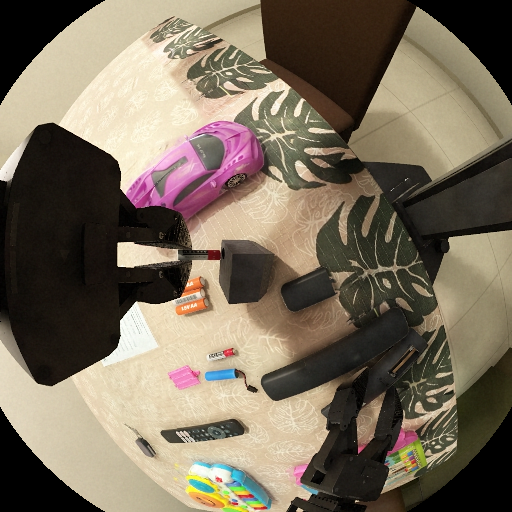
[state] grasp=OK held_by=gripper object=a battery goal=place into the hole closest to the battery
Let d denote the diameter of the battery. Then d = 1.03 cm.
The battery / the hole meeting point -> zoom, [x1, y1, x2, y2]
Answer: [160, 200, 260, 300]
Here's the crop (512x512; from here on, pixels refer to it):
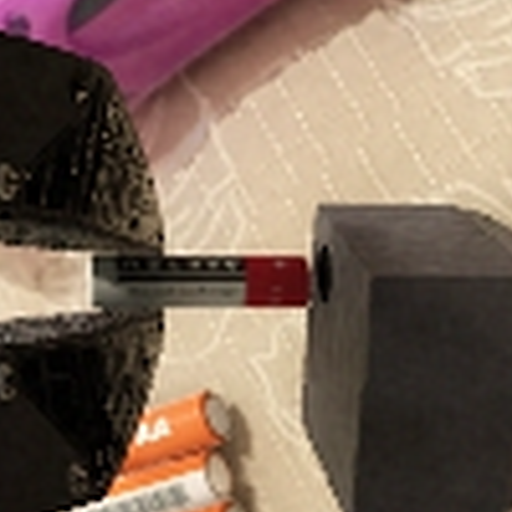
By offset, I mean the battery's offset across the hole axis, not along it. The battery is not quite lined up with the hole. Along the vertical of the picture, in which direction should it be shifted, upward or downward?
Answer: Upward
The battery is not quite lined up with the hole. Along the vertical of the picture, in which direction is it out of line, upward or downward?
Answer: Downward
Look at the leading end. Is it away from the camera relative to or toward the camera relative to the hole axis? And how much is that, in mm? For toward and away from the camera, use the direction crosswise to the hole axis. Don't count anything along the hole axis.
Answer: Unclear from this view: probably between 6 mm toward and 13 mm away. I'd look again from closer, or from another side.
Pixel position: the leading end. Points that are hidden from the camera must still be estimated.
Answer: (311, 282)
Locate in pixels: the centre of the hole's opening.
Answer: (324, 273)
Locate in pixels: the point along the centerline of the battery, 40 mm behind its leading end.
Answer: (111, 282)
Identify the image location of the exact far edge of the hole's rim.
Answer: (317, 273)
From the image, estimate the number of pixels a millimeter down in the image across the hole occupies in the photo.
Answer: 5.1
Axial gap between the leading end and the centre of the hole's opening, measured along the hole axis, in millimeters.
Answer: 2 mm
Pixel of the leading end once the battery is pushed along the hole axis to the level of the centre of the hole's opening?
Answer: (319, 281)
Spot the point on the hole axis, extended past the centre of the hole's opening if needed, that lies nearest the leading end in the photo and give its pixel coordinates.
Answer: (316, 273)
